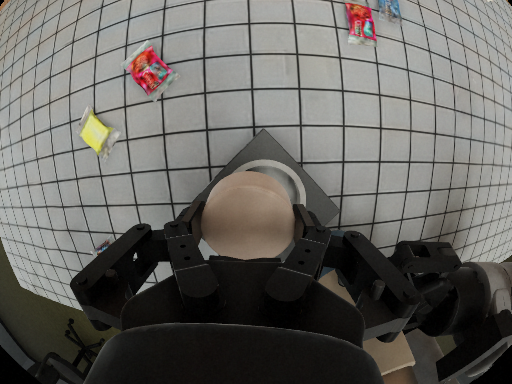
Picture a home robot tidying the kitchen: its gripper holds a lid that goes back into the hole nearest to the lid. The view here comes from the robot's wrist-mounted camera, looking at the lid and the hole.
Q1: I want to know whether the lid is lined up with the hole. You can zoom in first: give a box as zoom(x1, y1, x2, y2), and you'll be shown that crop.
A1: zoom(160, 80, 340, 260)
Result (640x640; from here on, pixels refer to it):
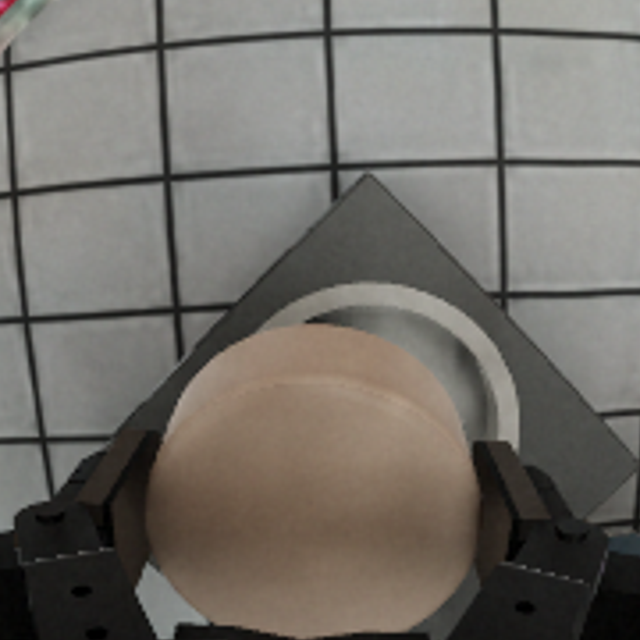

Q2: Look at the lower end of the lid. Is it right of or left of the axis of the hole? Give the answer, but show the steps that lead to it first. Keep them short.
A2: Leading end at [315, 463], hole at [369, 435]
Gap along the axis ≈ 31.0 mm
Pushed straight in, it lands at [318, 420]
Its miss has a component of 50.5 px left
Scale that way ≈ 3.99 px/mm
Offset = 50.5 / 3.99 = 12.7 mm
Answer: left

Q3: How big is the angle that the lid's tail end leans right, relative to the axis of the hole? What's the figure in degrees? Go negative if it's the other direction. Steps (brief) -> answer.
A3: Leading end at [315, 463]
20 mm back along its center line: [313, 518]
If it were straight, that would be at [313, 500]
The difference has a component of 1.8 px left
At about 5.29 px/mm, that's 1.8 / 5.29 = 0.3 mm
Its tail end leans asin(0.3 / 20) = 1° that way, so its leading end points right
Answer: -1

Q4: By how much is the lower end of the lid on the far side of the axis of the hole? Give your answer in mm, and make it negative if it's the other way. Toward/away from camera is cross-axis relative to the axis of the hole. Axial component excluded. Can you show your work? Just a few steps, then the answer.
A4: Leading end at [315, 463], hole at [369, 435]
Gap along the axis ≈ 31.0 mm
Pushed straight in, it lands at [318, 420]
Its miss has a component of 18.1 px towards the camera
Scale that way ≈ 3.79 px/mm
Offset = 18.1 / 3.79 = 4.8 mm
Answer: -4.8

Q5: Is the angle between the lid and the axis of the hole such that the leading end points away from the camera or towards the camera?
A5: towards
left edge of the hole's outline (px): [238, 442]
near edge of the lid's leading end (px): [305, 323]
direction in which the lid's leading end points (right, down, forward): [0.00, -0.45, 0.89]
